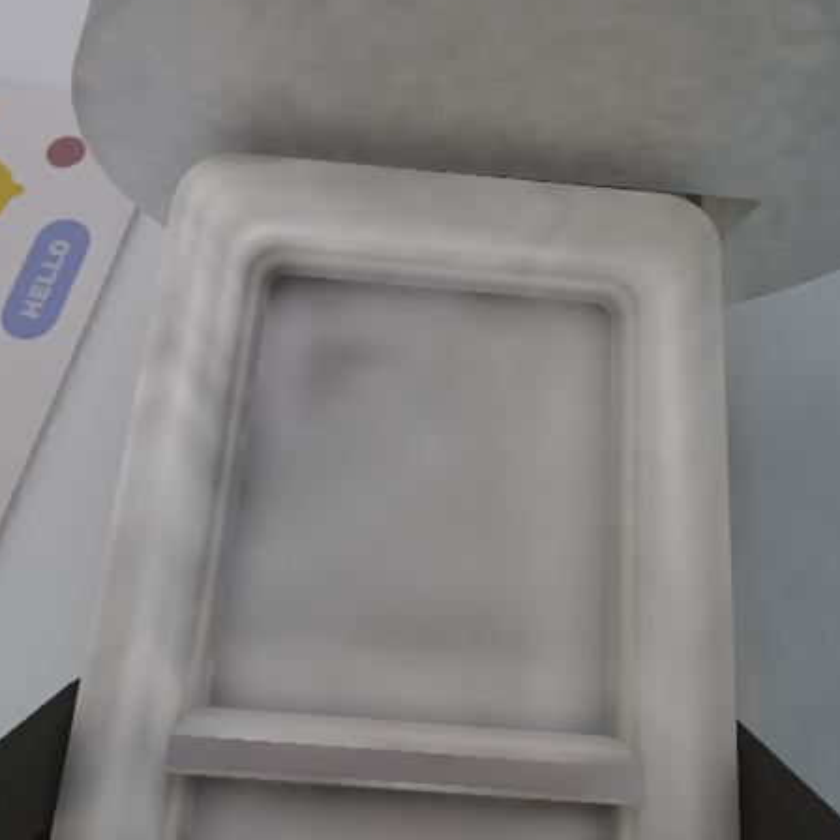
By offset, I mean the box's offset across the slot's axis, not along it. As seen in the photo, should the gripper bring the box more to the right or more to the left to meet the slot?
It should bring it more to the right.
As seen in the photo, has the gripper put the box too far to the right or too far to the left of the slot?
It has put it too far to the left.
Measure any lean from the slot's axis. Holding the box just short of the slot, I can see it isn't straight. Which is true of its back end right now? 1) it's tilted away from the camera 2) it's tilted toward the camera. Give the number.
1
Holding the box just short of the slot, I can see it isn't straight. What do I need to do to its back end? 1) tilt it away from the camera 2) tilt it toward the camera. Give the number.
2
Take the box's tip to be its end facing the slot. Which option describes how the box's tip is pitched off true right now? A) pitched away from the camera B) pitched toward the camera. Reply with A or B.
B
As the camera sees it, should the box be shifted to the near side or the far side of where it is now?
the far side
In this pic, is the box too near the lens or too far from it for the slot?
Too near
